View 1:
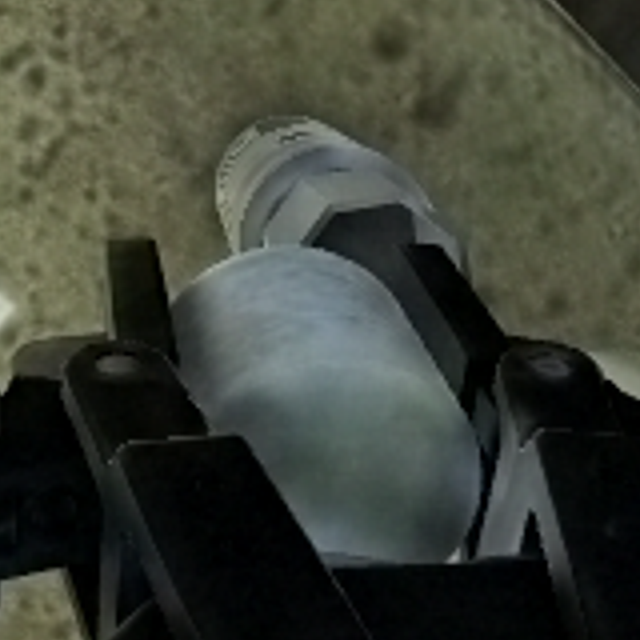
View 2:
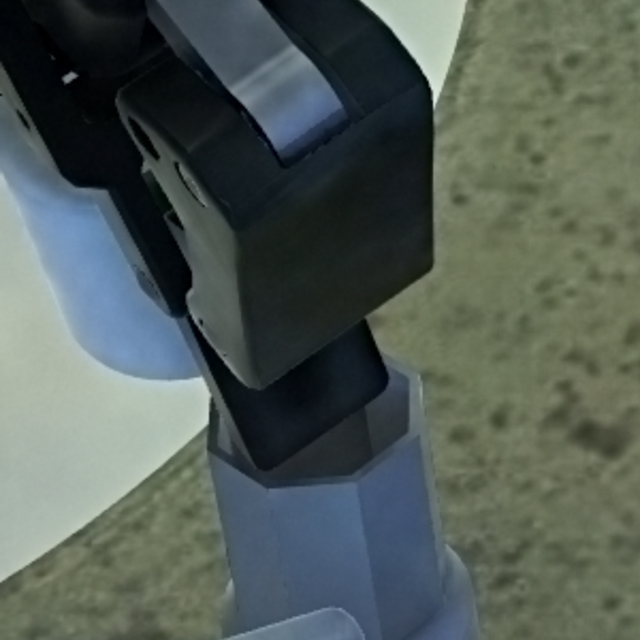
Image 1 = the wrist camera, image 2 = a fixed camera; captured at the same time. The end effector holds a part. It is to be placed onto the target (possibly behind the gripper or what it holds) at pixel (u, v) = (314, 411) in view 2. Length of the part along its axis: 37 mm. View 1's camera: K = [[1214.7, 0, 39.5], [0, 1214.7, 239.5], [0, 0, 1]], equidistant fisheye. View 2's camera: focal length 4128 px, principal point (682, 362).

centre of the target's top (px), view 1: (379, 290)
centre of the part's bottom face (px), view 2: (191, 282)
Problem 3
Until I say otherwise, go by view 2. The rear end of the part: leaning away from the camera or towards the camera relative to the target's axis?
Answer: towards
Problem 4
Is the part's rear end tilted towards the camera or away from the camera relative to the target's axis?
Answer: towards
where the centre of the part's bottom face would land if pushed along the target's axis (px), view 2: (208, 370)
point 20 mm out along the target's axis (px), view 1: (407, 322)
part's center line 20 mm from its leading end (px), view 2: (151, 183)
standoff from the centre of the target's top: 15.7 mm
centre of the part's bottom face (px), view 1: (280, 360)
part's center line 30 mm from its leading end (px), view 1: (320, 473)
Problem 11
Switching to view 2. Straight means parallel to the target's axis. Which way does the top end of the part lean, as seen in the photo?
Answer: Left
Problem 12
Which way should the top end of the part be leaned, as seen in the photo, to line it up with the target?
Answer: Right
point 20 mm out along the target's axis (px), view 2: (294, 298)
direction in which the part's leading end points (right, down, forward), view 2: [0.16, 0.62, 0.77]
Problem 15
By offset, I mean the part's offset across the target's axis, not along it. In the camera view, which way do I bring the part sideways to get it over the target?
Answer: To the right
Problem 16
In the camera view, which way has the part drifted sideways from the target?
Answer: To the left
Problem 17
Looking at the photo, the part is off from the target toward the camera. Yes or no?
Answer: No
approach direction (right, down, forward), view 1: [0.09, -0.17, 0.98]
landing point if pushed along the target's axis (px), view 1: (269, 332)
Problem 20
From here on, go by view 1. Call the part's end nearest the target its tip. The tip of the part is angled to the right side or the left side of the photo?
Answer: It is angled to the left side.
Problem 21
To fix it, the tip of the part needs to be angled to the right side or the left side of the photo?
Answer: It needs to be angled to the right side.
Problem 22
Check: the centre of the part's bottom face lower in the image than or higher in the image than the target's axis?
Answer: lower
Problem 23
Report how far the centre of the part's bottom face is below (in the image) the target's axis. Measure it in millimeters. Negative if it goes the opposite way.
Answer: 6.5
